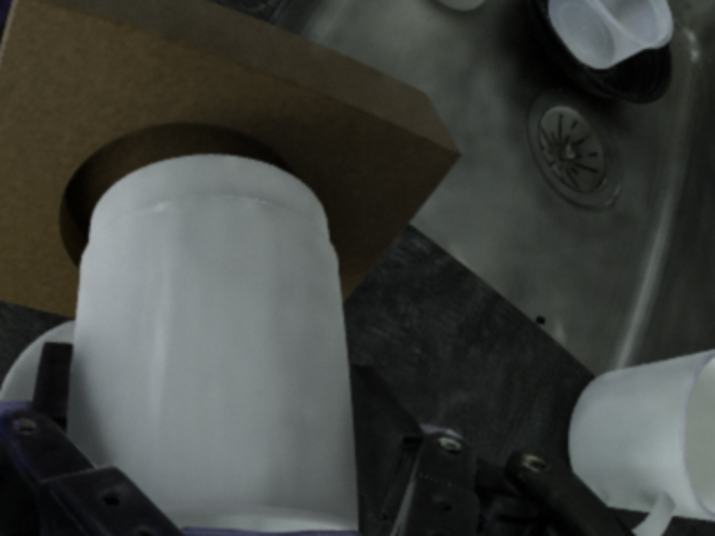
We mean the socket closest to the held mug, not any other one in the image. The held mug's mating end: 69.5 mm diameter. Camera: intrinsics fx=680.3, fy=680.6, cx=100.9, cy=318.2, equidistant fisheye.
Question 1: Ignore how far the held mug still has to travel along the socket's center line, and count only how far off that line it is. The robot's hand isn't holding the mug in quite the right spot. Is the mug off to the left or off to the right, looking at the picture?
It's off to the right.
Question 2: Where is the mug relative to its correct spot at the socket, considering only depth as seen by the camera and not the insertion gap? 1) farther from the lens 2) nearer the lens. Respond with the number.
2
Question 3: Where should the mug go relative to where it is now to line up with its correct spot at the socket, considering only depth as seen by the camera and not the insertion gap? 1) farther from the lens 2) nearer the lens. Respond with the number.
1
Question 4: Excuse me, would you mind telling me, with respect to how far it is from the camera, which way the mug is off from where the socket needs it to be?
Too near the camera
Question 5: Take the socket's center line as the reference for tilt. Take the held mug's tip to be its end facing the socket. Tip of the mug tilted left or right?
Right
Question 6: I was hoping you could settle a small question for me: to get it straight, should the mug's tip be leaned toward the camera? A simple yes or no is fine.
No
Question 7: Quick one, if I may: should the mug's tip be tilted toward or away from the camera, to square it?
Away
